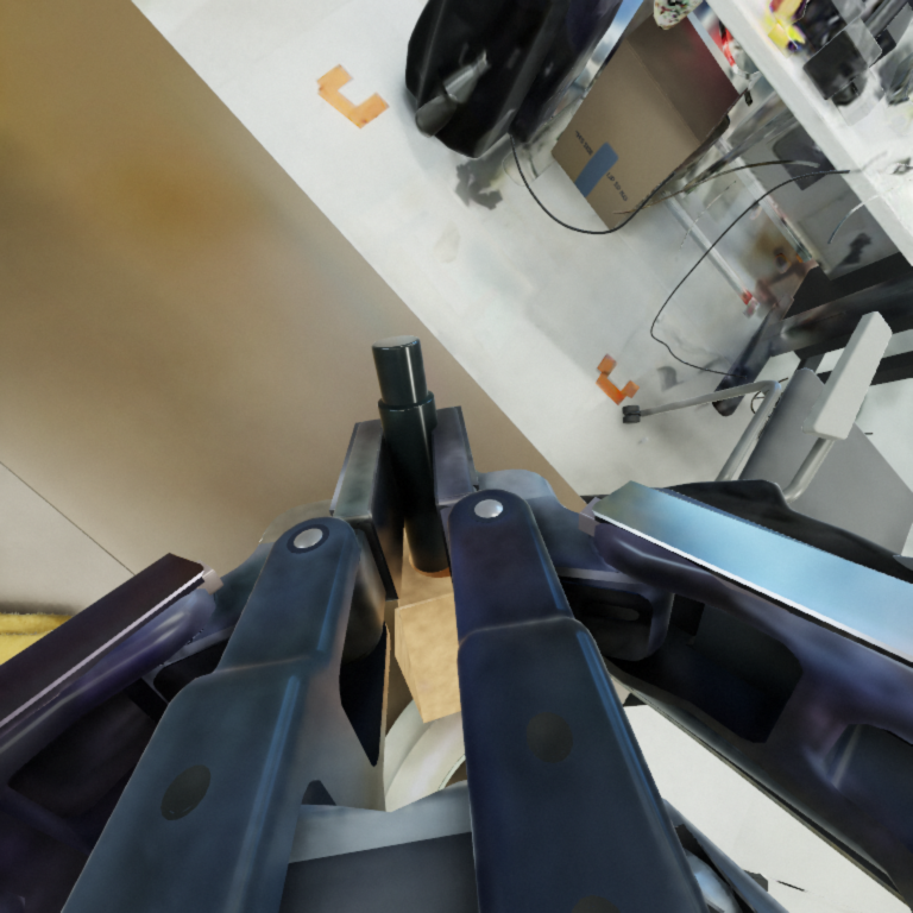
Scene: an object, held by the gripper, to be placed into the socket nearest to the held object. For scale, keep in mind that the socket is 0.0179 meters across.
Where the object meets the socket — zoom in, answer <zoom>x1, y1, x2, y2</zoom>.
<zoom>350, 400, 600, 650</zoom>
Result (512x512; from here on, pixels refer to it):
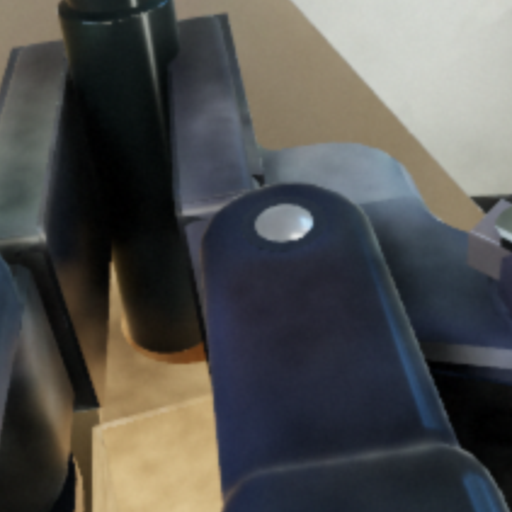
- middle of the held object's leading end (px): [173, 320]
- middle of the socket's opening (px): [189, 313]
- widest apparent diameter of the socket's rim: 136 px
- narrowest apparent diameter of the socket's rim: 93 px
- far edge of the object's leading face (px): [169, 289]
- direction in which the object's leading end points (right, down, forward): [0.11, 0.86, 0.49]

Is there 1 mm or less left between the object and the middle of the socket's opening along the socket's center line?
yes
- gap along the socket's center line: 0.9 mm
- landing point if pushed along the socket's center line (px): [174, 325]
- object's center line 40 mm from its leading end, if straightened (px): [132, 34]
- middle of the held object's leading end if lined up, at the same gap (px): [188, 308]

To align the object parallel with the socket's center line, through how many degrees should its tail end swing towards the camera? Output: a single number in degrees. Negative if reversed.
-1

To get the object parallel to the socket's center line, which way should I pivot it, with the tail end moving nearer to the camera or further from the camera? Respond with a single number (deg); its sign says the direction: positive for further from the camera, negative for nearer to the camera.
1

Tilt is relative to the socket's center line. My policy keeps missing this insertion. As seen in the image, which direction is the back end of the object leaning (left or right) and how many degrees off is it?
Left, 2 degrees

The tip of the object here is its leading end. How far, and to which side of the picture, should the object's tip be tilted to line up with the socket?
2° to the left

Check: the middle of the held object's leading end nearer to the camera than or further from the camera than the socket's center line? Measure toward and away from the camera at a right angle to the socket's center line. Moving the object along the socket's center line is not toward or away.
nearer
